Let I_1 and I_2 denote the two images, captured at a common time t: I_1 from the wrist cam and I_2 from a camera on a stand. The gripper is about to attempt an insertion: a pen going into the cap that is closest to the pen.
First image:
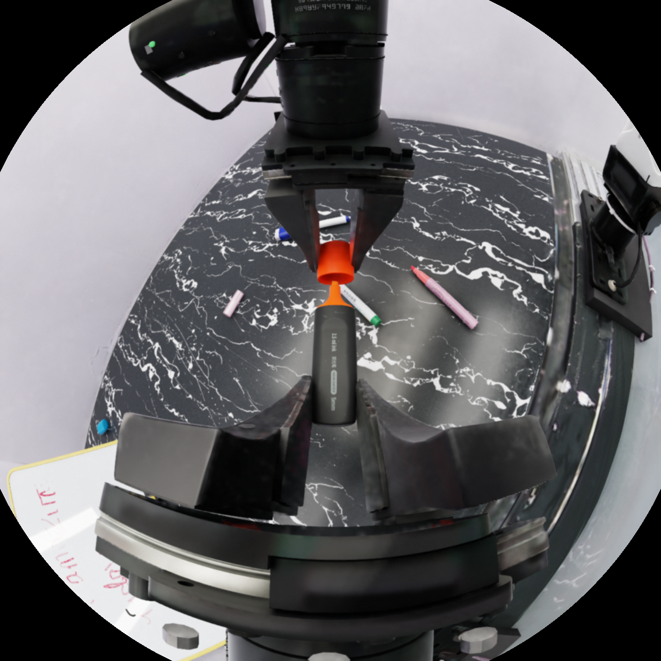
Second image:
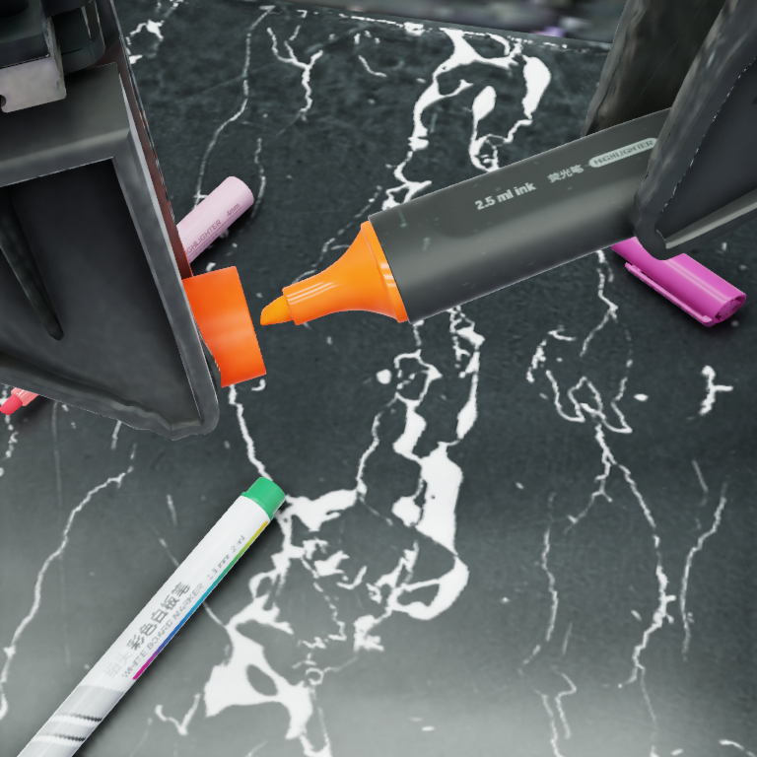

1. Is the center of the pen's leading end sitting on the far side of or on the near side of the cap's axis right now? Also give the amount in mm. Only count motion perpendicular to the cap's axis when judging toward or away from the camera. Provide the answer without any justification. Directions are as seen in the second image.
0.3 mm to the near side
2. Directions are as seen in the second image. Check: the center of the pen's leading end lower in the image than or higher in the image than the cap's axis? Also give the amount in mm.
0.4 mm lower
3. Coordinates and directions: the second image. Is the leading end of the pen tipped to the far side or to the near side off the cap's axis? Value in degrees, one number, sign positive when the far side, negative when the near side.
5
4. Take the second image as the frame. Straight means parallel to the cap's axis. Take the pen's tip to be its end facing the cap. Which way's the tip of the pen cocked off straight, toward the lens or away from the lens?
Away
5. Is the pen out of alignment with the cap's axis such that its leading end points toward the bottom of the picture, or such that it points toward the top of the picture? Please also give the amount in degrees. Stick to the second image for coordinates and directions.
5 degrees down
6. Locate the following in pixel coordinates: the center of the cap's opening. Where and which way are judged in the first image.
(335, 279)
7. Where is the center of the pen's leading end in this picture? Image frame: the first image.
(335, 280)
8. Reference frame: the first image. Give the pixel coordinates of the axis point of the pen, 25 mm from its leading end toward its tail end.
(334, 309)
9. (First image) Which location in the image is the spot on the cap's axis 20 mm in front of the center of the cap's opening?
(335, 302)
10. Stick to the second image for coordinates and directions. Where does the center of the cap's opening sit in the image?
(250, 319)
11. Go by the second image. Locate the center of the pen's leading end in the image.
(259, 318)
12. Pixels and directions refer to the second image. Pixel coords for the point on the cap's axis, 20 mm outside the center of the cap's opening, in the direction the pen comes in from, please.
(348, 292)
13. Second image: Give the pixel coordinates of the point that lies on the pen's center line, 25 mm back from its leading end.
(377, 273)
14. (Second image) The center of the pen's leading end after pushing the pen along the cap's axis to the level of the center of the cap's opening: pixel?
(251, 320)
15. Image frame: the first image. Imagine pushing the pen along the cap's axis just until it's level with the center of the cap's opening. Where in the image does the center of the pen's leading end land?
(335, 279)
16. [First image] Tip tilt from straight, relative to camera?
7° away from the camera.
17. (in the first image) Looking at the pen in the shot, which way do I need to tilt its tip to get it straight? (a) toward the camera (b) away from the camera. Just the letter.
a
